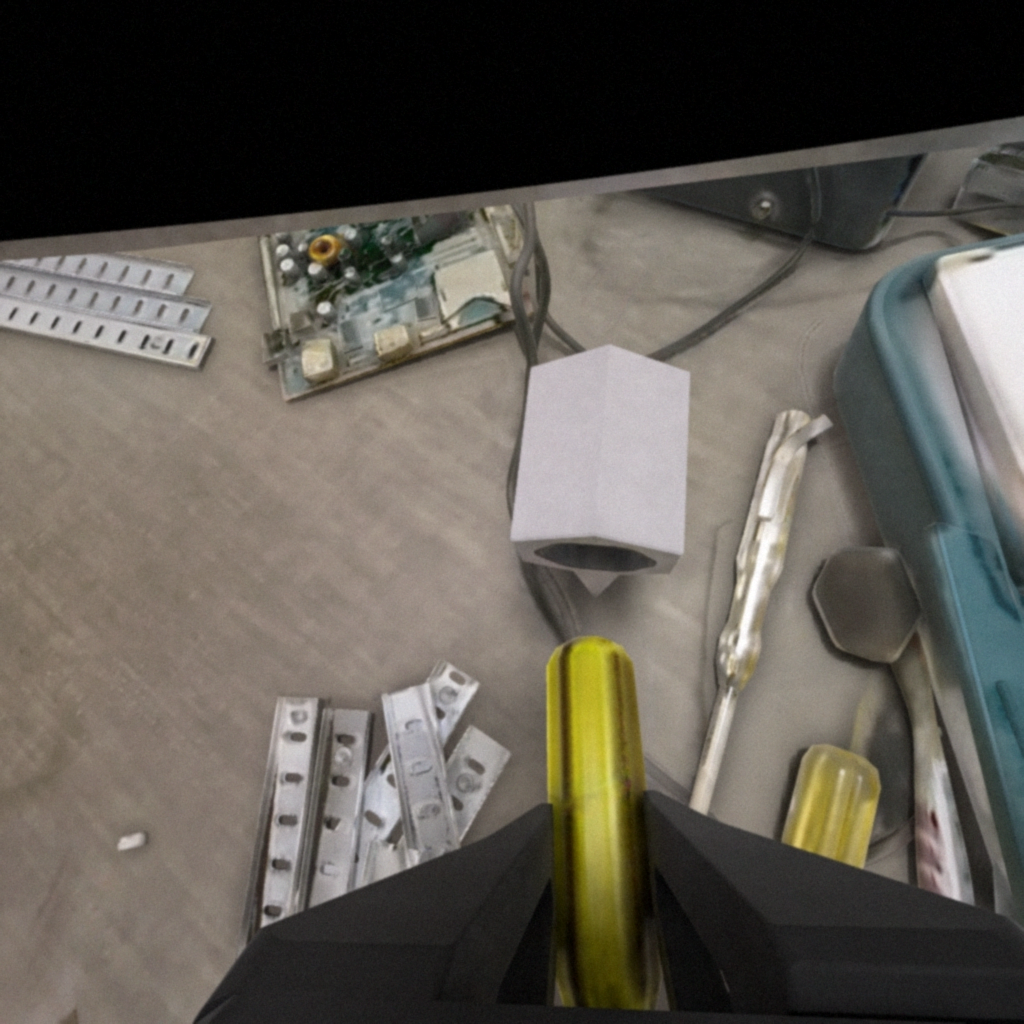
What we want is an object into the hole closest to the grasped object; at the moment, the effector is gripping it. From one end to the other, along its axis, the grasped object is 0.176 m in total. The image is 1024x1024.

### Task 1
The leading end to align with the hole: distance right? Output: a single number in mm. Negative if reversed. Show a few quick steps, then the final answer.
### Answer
Leading end at (587, 640), hole at (594, 558)
Gap along the axis ≈ 19.4 mm
Pushed straight in, it lands at (593, 557)
Its miss has a component of 1.0 px left
Scale that way ≈ 4.22 px/mm
Offset = 1.0 / 4.22 = 0.2 mm
Answer: +0.2
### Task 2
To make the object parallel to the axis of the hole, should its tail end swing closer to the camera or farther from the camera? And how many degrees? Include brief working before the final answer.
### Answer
If it were straight, the object would be seen about 86° from end-on
It's seen about 74° from end-on
Its tail end leans 86 - 74 = 12° closer to the camera, so its leading end points farther from the camera
Answer: farther, 12°
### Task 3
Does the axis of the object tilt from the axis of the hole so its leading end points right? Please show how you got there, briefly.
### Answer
Leading end at (587, 640)
50 mm back along its center line: (605, 900)
If it were straight, that would be at (568, 886)
The difference has a component of 37.4 px right
At about 5.16 px/mm, that's 37.4 / 5.16 = 7.2 mm
Its tail end leans asin(7.2 / 50) = 8° that way, so its leading end points left
Answer: no
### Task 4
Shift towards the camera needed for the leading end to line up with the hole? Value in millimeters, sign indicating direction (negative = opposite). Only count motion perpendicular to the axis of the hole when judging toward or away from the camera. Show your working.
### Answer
Leading end at (587, 640), hole at (594, 558)
Gap along the axis ≈ 19.4 mm
Pushed straight in, it lands at (593, 557)
Its miss has a component of 0.6 px closer to the camera
Scale that way ≈ 0.89 px/mm
Offset = 0.6 / 0.89 = 0.7 mm
Answer: -0.7
